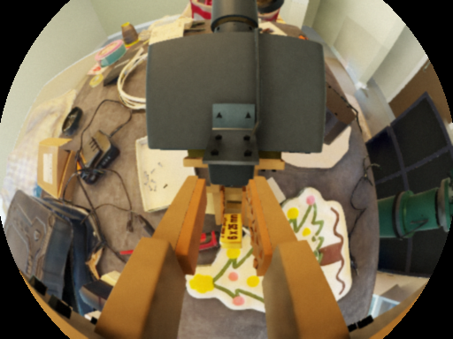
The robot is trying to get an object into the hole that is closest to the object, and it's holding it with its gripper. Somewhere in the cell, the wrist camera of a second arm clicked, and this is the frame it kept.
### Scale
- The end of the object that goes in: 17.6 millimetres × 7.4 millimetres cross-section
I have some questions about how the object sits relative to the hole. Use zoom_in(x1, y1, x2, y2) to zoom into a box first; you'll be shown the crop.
zoom_in(200, 170, 300, 270)
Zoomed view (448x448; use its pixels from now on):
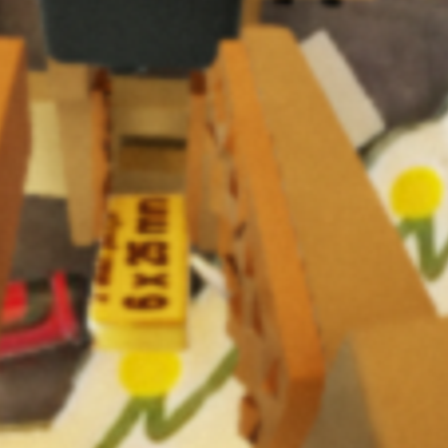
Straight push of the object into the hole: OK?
No. Roll the object 5.0 degrees clockwise, as seen from its tail end. Shift the object 2.0 mm right and 11.3 mm closer to the camera. Then slide it straight in.
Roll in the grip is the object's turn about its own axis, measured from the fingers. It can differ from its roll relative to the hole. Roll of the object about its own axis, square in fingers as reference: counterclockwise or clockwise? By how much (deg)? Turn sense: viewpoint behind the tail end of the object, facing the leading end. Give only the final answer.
counterclockwise, 3.8 degrees
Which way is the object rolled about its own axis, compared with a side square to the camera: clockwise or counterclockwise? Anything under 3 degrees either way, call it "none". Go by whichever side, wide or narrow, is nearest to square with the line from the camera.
counterclockwise
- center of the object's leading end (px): [149, 205]
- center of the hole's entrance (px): [161, 154]
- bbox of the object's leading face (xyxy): [108, 190, 189, 218]
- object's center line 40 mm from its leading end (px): [136, 330]
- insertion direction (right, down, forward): [0.08, -0.27, 0.96]
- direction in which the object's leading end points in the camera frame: [0.09, -0.29, 0.95]
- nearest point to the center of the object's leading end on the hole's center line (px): [161, 161]
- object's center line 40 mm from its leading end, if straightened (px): [139, 326]
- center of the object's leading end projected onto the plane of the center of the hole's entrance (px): [149, 197]
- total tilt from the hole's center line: 1.5 degrees
